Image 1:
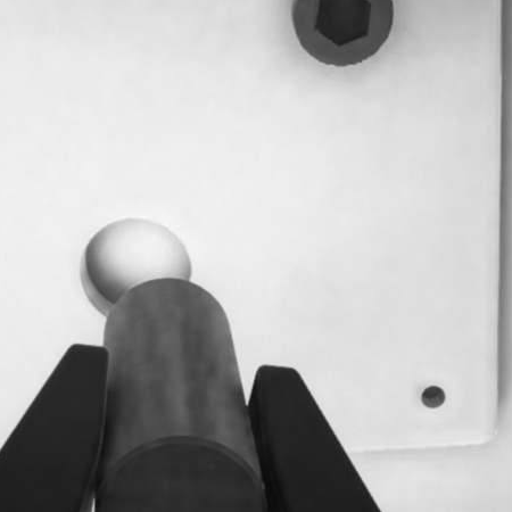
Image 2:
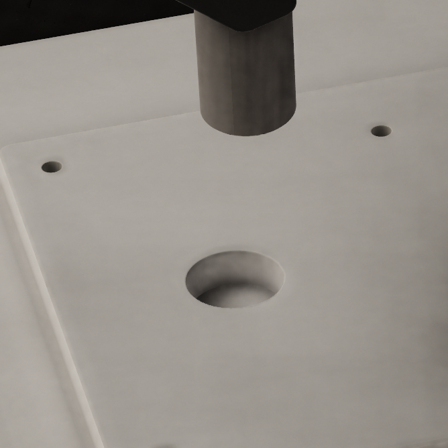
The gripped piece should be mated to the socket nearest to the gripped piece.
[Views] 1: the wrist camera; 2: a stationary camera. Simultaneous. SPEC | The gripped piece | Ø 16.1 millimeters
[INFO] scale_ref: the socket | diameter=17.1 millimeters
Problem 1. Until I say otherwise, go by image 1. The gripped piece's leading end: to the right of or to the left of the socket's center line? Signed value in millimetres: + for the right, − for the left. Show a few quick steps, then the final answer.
Leading end at [167, 338], socket at [135, 272]
Gap along the axis ≈ 39.2 mm
Pushed straight in, it lands at [180, 253]
Its miss has a component of 40.0 px to the right
Scale that way ≈ 6.51 px/mm
Offset = 40.0 / 6.51 = 6.1 mm
Answer: +6.1

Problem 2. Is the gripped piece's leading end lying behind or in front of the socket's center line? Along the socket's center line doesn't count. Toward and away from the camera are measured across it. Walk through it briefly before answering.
Image 1: leading end at [167, 338], socket at [135, 272]
Image 2: leading end at [248, 108], socket at [234, 278]
Let g be the gap along the axis, d the offset away from image 1's camera, and s the offset to the right in image 1
s ≈ 6.1 mm
In image 1 it looks 6.9 mm out along the axis: 0.29 g + 0.96 d - 0.05 s = 6.9
In image 2 it looks 28.2 mm out along the axis: 0.82 g + 0.05 d - 0.58 s = 28.2
Solving: g = 39.0 mm, d = -4.3 mm
Answer: In front

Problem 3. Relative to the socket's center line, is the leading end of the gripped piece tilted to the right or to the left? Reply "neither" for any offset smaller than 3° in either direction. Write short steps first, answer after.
Leading end at [167, 338]
30 mm back along its center line: [174, 433]
If it were straight, that would be at [152, 431]
The difference has a component of 22.4 px to the right
At about 9.47 px/mm, that's 22.4 / 9.47 = 2.4 mm
Its rear end leans asin(2.4 / 30) = 5° that way, so its leading end points to the left
Answer: Left
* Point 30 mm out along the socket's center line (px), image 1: [119, 336]
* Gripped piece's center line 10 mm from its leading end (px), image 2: [245, 60]
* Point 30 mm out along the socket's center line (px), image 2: [226, 135]
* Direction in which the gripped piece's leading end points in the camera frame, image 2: [0.06, 0.78, 0.62]
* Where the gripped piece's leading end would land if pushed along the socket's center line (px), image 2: [258, 298]

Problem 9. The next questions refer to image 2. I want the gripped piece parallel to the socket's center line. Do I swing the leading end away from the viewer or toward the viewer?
Toward

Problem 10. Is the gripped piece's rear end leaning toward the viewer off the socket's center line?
Yes
